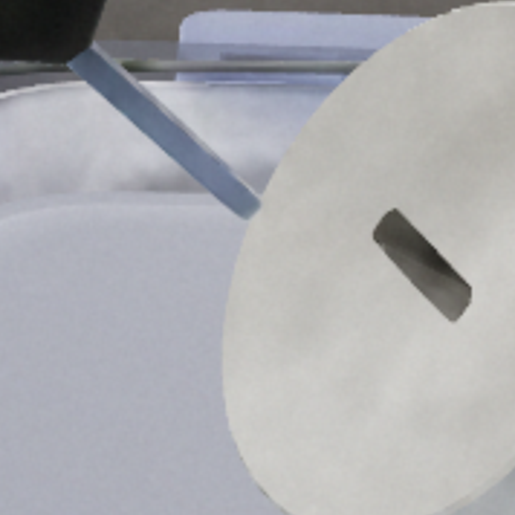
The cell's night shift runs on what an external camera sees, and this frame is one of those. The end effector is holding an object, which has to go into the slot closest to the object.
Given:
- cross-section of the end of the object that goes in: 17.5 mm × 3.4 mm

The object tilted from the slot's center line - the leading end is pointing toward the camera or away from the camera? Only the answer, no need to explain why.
away

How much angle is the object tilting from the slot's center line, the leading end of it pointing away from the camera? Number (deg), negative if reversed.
+6

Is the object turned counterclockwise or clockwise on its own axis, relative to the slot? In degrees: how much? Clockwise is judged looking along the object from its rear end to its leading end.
counterclockwise, 1°

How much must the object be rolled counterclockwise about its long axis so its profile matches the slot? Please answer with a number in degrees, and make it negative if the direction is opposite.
-1

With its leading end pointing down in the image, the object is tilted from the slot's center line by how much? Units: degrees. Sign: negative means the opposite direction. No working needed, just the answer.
+9

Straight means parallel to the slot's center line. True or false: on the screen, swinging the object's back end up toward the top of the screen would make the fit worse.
True

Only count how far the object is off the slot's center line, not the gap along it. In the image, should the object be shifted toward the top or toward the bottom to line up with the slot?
Toward the top

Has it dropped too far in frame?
Yes
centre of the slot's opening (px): [422, 264]
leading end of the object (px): [238, 193]
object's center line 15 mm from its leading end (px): [146, 118]
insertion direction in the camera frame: [0.67, 0.34, 0.66]
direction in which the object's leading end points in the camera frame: [0.53, 0.45, 0.72]

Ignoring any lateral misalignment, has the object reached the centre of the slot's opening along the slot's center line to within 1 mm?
no
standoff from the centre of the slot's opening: 24 mm
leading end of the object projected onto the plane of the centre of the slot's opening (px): [413, 283]
